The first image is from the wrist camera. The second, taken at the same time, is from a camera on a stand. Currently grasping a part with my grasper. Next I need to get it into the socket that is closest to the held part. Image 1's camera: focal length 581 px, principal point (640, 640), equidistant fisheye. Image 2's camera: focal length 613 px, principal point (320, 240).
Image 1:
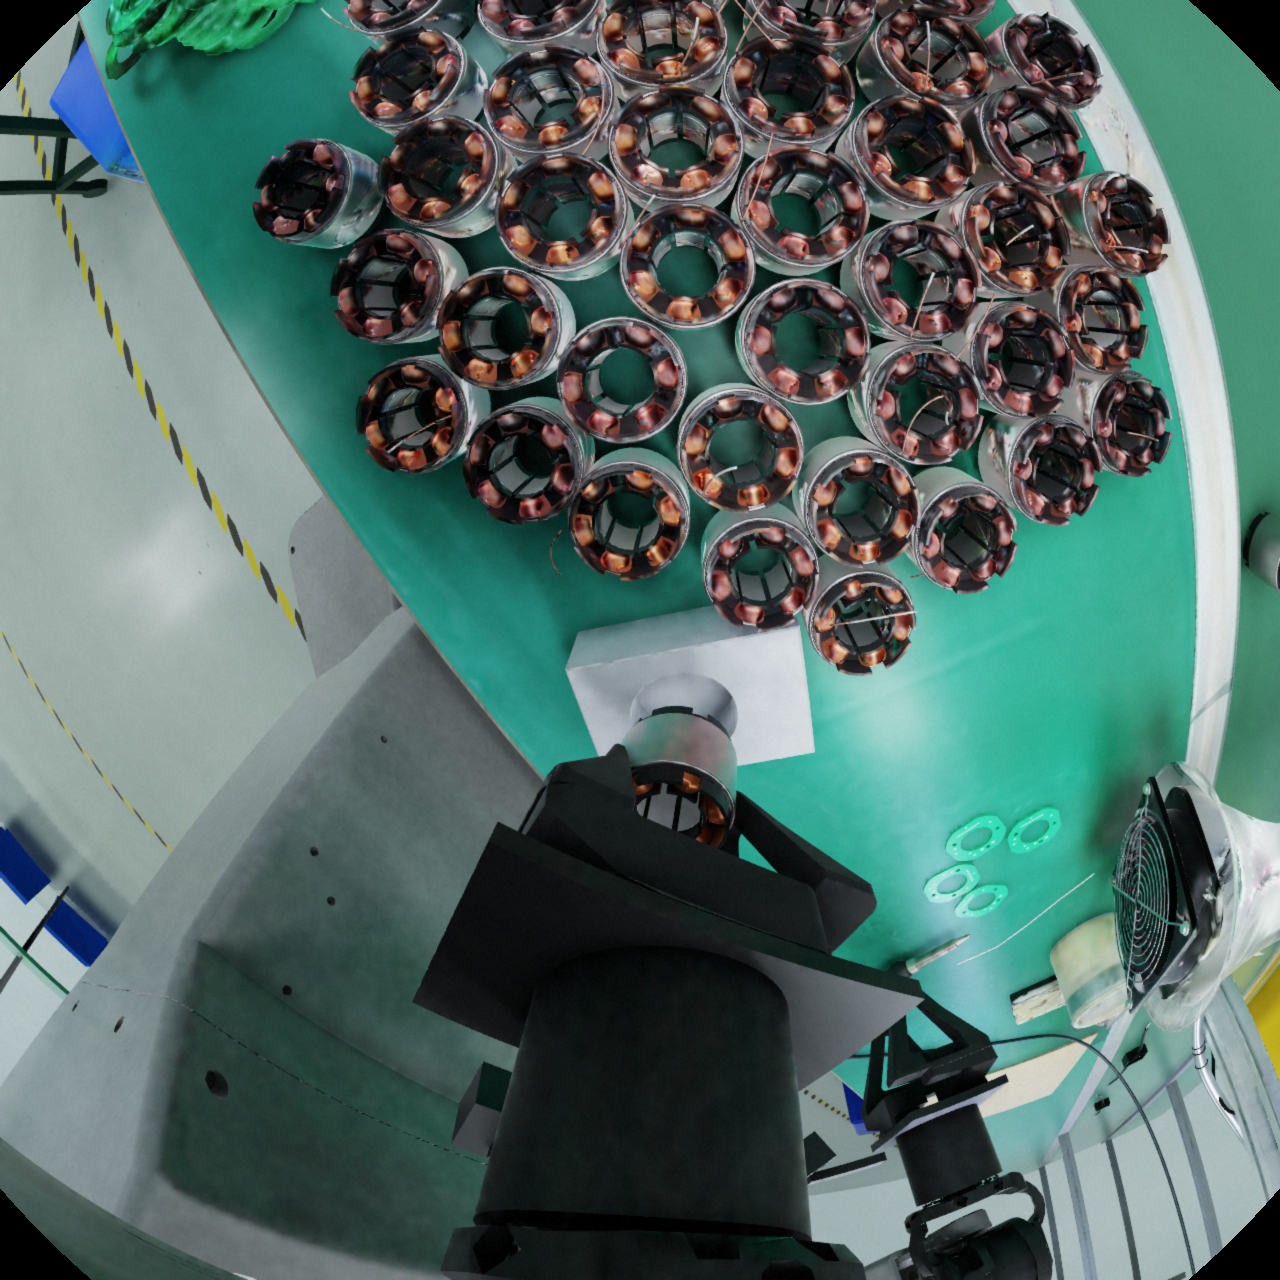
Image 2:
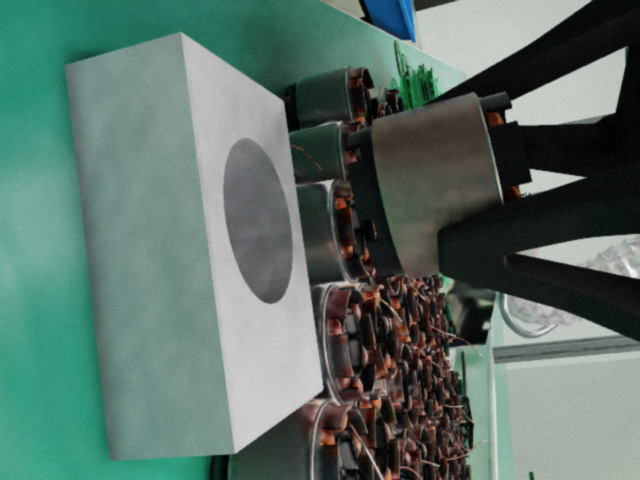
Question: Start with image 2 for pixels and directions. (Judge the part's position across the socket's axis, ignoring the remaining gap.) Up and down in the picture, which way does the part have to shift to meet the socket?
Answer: Up
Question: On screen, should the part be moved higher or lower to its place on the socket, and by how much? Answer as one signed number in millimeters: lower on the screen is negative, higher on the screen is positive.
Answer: +1 mm
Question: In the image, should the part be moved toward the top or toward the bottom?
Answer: Top
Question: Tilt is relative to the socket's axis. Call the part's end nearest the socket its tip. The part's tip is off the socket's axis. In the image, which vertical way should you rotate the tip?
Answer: Up
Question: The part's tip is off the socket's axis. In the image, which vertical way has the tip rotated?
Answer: Down
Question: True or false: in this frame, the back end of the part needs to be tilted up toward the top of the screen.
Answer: False
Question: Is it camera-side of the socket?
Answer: No.
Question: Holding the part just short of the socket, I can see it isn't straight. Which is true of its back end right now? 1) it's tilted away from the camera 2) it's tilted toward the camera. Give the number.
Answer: 1
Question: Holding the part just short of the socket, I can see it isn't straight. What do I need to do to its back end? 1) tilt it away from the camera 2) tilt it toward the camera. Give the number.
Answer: 2
